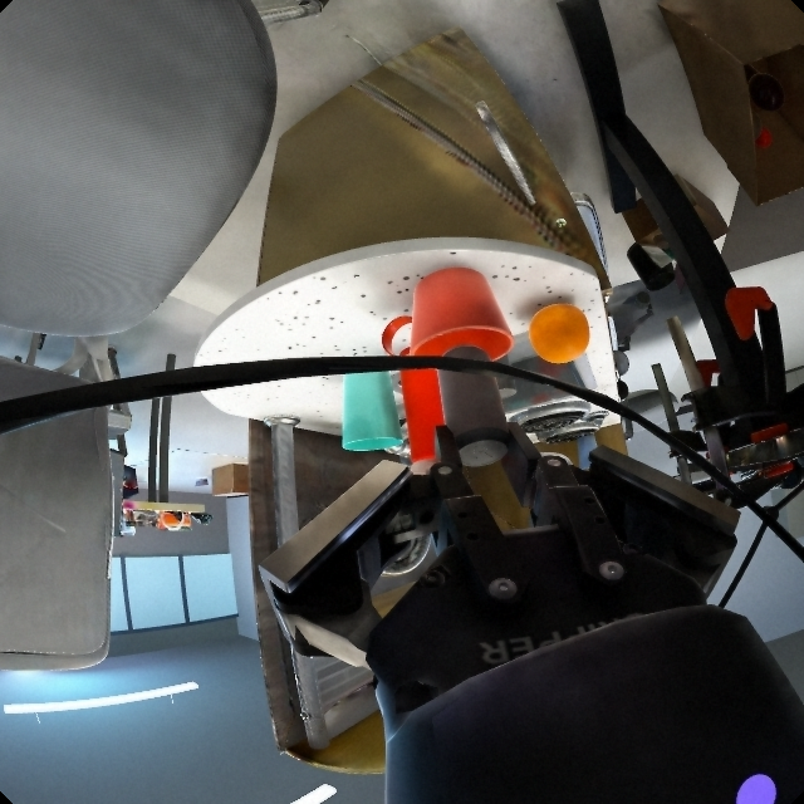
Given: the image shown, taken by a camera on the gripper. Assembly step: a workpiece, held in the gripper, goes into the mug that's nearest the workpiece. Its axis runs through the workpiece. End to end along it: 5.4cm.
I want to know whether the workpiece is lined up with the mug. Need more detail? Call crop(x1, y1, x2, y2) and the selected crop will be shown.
crop(320, 260, 560, 500)
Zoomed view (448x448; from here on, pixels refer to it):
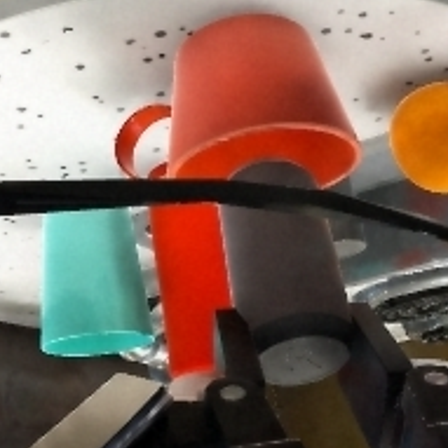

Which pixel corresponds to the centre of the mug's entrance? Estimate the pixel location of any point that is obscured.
(265, 169)

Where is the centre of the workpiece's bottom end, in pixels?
(266, 187)

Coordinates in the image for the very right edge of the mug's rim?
(355, 155)

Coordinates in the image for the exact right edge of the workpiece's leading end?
(311, 179)

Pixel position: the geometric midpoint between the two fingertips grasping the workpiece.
(290, 334)

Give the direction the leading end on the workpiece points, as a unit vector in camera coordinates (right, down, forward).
[-0.05, -0.79, 0.61]

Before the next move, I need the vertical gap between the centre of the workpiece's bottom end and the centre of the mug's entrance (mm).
11.2

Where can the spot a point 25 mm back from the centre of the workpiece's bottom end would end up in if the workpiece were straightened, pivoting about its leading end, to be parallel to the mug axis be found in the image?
(280, 276)

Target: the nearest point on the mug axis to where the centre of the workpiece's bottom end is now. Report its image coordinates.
(271, 205)

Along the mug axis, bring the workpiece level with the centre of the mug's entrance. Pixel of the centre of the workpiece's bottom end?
(260, 150)

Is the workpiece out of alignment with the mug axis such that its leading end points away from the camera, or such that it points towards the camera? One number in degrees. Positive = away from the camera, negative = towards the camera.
21.1

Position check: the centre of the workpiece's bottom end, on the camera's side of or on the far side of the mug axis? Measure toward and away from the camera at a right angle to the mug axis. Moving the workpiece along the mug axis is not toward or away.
camera's side

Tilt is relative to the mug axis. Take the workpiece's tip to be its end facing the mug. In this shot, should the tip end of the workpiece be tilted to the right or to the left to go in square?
It should be tilted to the right.

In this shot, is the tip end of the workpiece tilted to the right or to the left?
It's tilted to the left.
